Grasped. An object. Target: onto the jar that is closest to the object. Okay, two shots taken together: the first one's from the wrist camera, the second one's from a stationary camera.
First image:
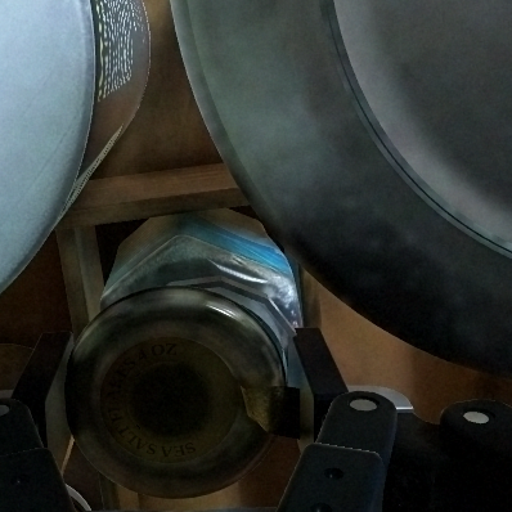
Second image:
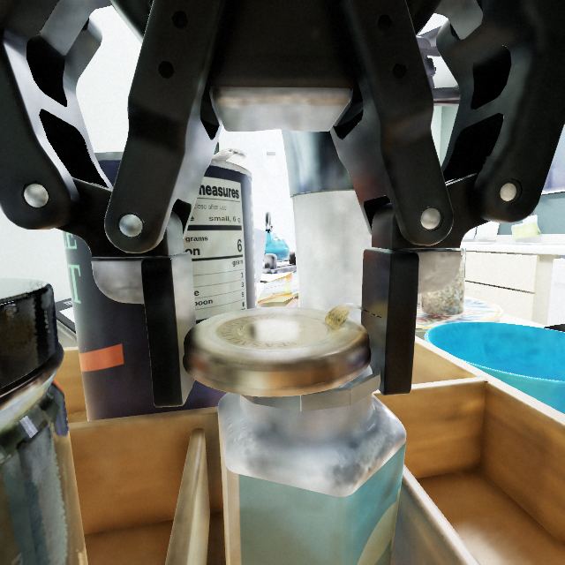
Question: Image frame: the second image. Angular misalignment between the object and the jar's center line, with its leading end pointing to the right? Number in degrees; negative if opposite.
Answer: 0

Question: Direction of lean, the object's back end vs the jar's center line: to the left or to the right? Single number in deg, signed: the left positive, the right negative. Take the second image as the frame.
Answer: 0

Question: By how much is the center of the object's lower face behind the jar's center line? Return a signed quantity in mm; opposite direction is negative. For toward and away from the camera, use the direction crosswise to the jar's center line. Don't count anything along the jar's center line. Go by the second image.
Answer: -3.3

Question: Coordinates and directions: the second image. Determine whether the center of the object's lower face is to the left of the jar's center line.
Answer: yes

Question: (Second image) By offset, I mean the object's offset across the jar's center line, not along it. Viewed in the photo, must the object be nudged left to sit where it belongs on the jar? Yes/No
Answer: No

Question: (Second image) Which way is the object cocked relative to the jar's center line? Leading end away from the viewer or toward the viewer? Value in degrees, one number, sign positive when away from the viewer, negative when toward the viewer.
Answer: 0
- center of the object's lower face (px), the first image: (175, 389)
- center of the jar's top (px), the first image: (208, 372)
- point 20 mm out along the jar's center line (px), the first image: (210, 413)
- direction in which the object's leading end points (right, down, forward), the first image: [-0.01, -0.25, 0.97]
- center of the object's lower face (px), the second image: (277, 350)
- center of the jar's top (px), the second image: (303, 356)
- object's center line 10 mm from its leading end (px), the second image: (276, 315)
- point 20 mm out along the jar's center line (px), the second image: (301, 287)
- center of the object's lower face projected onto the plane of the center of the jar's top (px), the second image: (277, 361)
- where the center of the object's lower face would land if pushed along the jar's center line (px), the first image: (175, 383)
